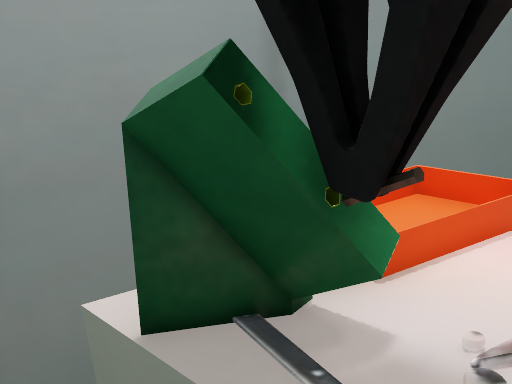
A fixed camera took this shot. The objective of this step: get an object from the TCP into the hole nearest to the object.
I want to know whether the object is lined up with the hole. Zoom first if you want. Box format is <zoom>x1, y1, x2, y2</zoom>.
<zoom>300, 110, 460, 270</zoom>
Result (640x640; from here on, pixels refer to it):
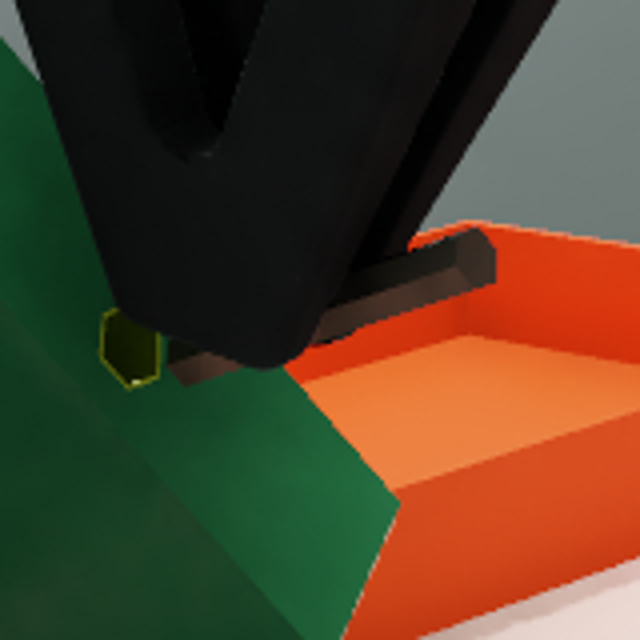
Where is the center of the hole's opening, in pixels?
(131, 345)
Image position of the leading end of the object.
(187, 358)
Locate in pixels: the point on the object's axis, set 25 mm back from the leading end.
(454, 268)
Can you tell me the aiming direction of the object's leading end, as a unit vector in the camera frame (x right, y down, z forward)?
[-0.62, 0.25, 0.74]
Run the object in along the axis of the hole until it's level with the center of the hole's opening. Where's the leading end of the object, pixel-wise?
(140, 375)
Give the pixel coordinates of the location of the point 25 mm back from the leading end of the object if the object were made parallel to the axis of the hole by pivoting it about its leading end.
(460, 264)
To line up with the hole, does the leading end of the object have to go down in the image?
no
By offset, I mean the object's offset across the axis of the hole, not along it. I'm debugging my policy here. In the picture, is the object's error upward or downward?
Downward
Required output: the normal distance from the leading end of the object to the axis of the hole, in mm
2.2 mm
